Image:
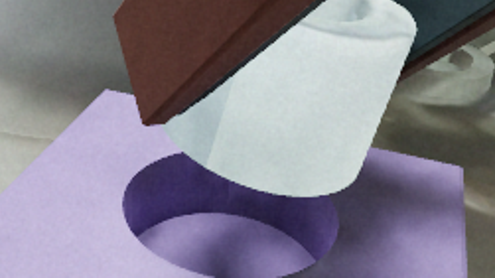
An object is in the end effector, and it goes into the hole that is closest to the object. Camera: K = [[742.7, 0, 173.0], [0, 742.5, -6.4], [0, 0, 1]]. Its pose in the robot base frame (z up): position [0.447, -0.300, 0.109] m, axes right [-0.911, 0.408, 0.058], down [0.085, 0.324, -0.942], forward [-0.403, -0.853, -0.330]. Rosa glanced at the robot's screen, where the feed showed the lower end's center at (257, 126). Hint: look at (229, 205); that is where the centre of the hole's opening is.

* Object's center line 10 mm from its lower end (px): (274, 79)
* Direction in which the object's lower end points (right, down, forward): [-0.24, 0.90, 0.37]
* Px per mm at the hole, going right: 5.3
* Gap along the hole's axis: 18 mm
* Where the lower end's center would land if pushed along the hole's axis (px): (248, 209)
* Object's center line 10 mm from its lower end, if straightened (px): (263, 76)
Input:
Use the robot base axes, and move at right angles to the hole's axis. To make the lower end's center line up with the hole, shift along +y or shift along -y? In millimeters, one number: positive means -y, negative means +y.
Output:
2
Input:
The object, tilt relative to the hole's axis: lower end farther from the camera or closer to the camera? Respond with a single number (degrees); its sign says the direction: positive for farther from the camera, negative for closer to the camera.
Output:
1.4
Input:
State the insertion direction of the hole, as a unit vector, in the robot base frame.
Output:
[0.00, 0.00, -1.00]
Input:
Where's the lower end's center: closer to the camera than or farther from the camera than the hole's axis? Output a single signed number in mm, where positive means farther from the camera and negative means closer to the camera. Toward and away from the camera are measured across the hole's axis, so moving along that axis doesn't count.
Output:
0
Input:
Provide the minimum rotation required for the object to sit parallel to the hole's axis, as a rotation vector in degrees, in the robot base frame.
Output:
[7, 9, 0]
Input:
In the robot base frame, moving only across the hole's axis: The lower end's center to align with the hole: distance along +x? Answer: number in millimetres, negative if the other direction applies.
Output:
3
